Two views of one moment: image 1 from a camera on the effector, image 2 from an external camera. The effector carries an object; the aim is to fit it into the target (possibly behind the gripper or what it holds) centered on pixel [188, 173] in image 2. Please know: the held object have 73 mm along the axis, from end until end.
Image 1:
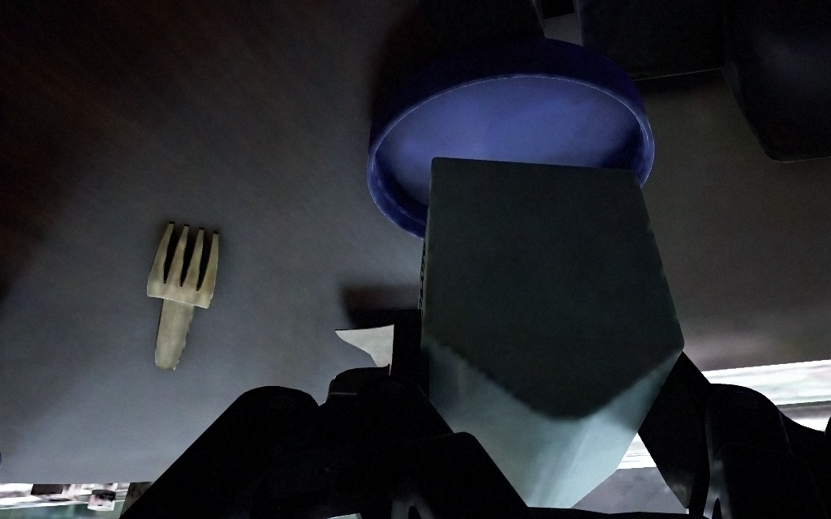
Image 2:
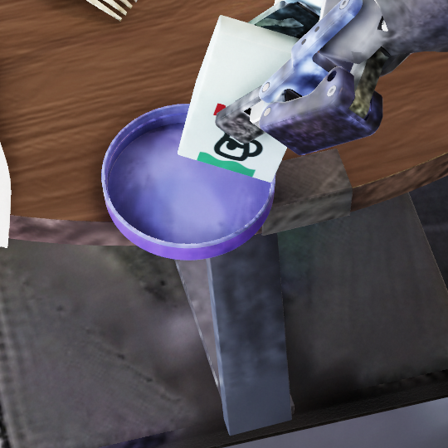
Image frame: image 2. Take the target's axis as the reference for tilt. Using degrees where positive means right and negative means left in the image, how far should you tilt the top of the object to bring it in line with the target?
-13°

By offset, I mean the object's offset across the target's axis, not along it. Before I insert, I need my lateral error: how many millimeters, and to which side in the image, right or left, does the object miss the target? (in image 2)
24 mm, right

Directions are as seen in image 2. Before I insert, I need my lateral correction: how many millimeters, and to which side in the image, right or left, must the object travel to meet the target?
24 mm, left

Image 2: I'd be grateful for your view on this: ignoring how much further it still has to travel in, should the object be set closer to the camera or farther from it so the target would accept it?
farther
